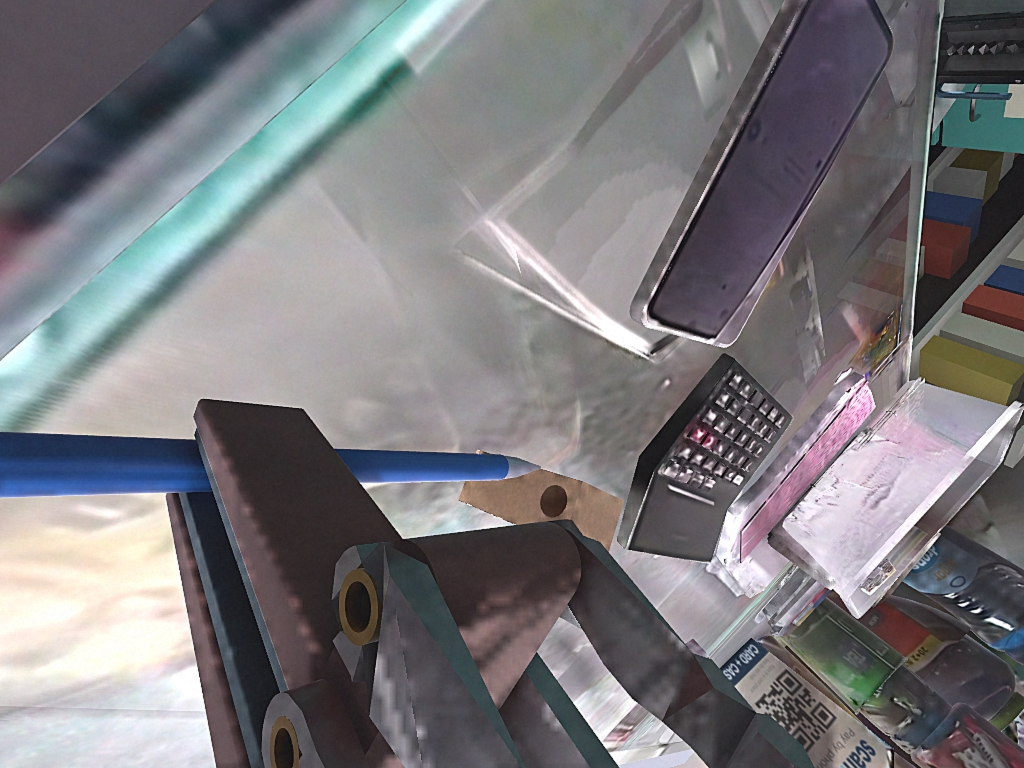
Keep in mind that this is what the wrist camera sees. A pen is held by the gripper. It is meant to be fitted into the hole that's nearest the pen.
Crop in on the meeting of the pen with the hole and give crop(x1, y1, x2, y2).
crop(450, 380, 620, 550)
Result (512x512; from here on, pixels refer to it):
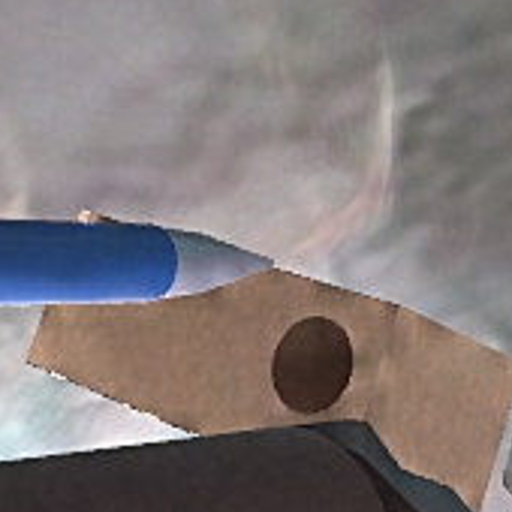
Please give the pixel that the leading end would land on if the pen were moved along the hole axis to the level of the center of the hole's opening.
(362, 305)
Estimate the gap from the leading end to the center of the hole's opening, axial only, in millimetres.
20.6
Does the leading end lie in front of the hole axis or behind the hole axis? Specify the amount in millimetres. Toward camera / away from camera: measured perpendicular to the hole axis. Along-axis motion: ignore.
4.1 mm in front
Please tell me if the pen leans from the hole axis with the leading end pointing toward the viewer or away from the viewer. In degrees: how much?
4 deg away
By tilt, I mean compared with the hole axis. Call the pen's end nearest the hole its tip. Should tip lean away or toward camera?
toward
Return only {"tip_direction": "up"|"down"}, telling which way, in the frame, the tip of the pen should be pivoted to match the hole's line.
{"tip_direction": "down"}
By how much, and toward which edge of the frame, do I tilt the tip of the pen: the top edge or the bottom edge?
15° toward the bottom edge
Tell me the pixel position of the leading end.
(271, 263)
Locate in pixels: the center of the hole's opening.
(311, 364)
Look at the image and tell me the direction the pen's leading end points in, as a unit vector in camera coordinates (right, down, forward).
[0.65, 0.13, 0.75]
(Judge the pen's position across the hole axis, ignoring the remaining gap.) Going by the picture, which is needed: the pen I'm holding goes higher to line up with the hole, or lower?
lower
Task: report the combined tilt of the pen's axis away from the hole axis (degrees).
15
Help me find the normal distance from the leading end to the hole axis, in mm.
10.5
